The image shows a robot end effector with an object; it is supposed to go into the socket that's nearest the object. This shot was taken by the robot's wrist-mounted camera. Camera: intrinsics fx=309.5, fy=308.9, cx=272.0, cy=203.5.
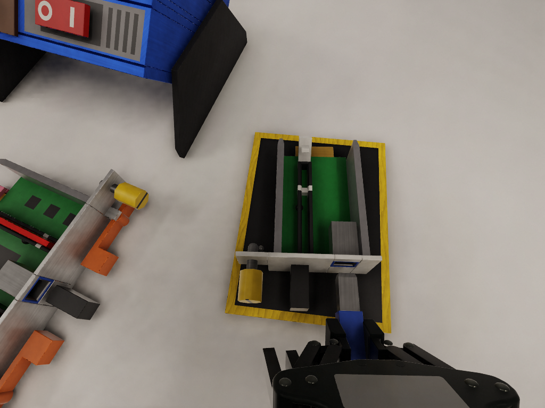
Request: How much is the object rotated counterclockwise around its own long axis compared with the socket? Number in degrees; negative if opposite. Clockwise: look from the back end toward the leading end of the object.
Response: -1

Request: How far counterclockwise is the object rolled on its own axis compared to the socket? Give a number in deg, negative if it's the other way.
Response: -1

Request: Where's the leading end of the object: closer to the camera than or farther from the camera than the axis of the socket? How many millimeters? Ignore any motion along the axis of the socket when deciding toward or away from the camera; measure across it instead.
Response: Unclear from this view: probably between 9.0 mm closer and 2.0 mm farther. A closer look or another angle would help.

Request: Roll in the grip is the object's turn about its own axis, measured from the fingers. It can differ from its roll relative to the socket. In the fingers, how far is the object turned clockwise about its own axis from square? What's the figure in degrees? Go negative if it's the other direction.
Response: 1

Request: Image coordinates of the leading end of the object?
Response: (345, 274)

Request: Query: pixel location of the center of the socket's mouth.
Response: (344, 264)

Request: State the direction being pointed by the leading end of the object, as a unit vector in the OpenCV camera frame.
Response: [0.03, -0.90, 0.44]

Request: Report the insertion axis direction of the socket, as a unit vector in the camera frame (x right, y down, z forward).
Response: [0.04, -0.90, 0.43]

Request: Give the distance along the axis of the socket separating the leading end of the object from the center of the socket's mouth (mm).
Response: 7.3 mm

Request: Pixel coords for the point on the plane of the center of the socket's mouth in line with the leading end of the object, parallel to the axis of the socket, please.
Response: (344, 262)
